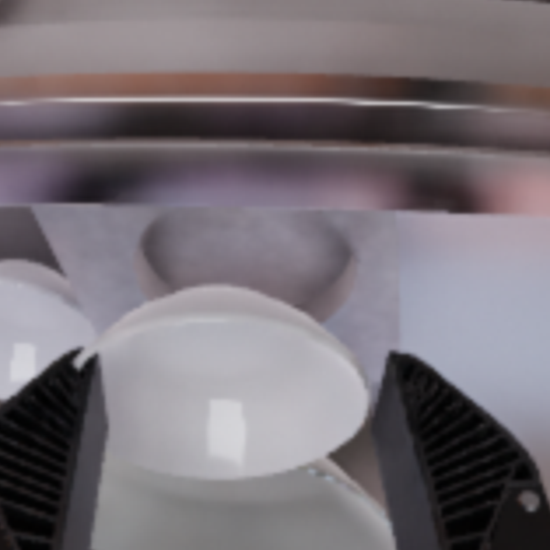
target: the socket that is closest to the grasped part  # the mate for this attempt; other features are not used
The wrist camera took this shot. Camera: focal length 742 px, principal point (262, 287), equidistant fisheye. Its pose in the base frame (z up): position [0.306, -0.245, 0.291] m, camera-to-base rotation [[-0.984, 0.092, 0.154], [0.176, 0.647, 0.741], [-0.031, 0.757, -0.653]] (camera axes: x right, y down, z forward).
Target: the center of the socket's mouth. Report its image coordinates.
(244, 274)

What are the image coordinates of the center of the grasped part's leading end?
(218, 331)

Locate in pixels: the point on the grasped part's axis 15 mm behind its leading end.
(217, 381)

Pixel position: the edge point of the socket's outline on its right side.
(354, 283)

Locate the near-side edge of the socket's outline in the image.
(252, 191)

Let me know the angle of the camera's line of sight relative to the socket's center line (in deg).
48.3 degrees

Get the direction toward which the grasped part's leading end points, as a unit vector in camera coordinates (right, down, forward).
[-0.03, -0.76, 0.65]

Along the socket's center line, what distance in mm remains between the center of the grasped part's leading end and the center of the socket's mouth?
14.3 mm

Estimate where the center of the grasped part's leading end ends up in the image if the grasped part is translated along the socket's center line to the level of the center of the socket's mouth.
(222, 287)

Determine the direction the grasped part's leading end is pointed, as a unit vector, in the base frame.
[0.06, -0.01, -1.00]

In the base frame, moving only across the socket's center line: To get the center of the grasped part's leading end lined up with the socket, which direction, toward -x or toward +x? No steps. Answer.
-x

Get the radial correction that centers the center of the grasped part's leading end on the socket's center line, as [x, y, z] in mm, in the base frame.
[-6.8, -4.2, 0.0]

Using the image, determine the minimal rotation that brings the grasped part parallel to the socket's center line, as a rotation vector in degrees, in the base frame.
[1, 3, 0]

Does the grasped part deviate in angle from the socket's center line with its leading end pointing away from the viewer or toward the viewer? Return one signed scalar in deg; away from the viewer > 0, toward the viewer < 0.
0.1

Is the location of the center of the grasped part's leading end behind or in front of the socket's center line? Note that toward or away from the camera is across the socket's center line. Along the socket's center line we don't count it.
Behind

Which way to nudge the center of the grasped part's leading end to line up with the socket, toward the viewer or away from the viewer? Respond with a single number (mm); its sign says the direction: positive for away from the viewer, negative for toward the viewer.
-5.8

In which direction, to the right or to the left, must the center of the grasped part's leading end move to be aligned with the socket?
Right

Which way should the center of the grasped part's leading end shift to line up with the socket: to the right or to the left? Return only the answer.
Right

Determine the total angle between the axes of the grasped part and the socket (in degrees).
3.3 degrees
